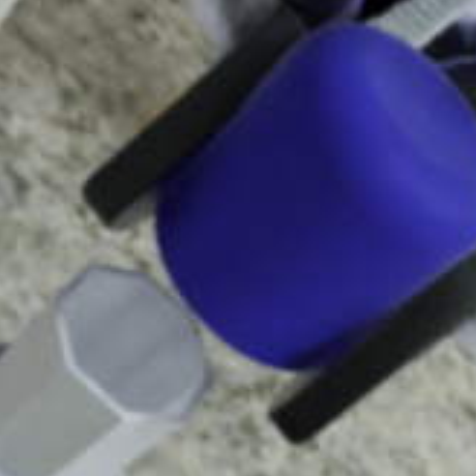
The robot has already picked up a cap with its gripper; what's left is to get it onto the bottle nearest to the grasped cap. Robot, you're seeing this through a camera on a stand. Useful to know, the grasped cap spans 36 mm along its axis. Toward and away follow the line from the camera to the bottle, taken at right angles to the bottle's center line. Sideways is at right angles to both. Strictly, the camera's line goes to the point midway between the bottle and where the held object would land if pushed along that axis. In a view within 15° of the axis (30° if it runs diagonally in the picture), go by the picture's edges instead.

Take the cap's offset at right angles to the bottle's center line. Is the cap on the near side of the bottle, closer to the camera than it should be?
No

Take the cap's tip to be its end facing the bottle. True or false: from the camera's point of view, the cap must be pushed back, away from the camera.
False

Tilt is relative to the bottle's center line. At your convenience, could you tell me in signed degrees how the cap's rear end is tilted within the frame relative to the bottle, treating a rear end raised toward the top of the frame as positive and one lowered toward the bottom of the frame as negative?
+2°

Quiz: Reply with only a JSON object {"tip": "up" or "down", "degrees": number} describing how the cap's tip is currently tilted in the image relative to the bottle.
{"tip": "down", "degrees": 2}

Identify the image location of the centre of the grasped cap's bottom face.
(254, 267)

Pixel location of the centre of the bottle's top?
(136, 340)

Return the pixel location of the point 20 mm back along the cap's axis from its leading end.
(343, 187)

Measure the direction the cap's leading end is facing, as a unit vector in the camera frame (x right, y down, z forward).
[-0.59, 0.45, 0.67]

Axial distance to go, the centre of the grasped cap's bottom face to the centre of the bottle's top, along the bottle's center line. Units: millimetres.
21.3 mm

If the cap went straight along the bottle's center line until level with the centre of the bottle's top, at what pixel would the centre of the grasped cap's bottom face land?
(175, 334)

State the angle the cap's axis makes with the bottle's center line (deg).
2
